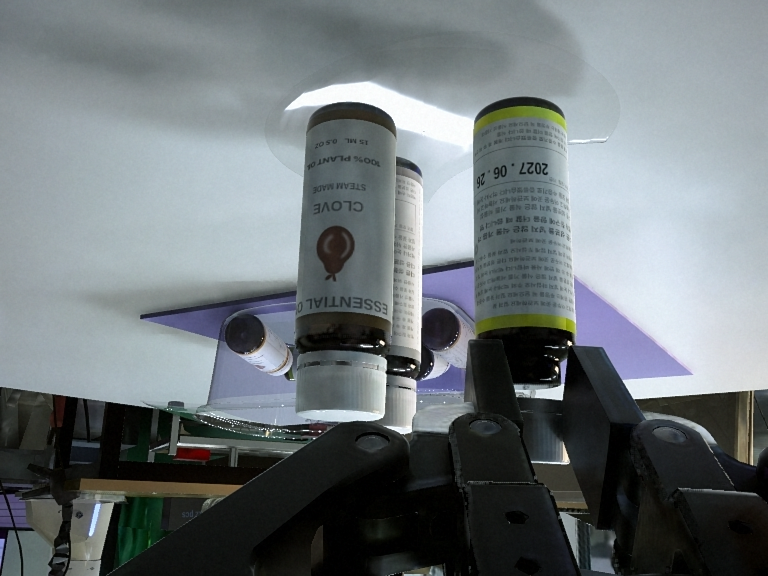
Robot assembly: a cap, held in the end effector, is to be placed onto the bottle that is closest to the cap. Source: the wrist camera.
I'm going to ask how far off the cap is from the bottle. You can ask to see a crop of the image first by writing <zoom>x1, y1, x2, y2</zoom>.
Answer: <zoom>510, 350, 640, 480</zoom>
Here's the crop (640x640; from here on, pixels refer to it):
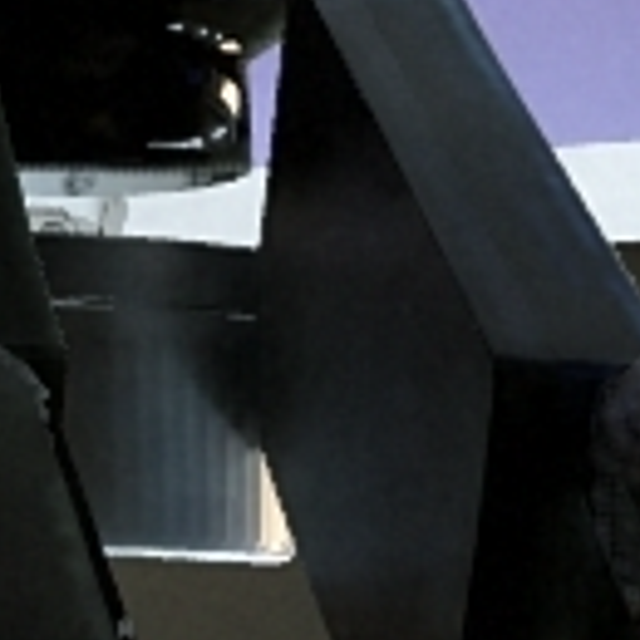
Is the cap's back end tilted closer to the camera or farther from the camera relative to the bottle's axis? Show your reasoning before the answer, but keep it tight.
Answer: If it were straight, the cap would be seen about 82° from end-on
It's seen about 86° from end-on
Its back end leans 86 - 82 = 4° farther from the camera, so its leading end points closer to the camera
=> farther
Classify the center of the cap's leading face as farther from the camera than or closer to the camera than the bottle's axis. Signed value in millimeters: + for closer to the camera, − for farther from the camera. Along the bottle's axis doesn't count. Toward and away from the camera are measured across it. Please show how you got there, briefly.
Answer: Leading end at [70, 250], bottle at [80, 170]
Gap along the axis ≈ 3.8 mm
Pushed straight on, it lands at [68, 171]
Its miss has a component of 1.0 px farther from the camera
Scale that way ≈ 3.5 px/mm
Offset = 1.0 / 3.5 = 0.3 mm
=> -0.3
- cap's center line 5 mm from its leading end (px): [68, 357]
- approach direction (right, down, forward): [0.03, -0.96, 0.29]
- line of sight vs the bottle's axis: 81°
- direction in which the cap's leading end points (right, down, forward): [0.05, -0.98, 0.21]
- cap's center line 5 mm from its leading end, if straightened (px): [73, 357]
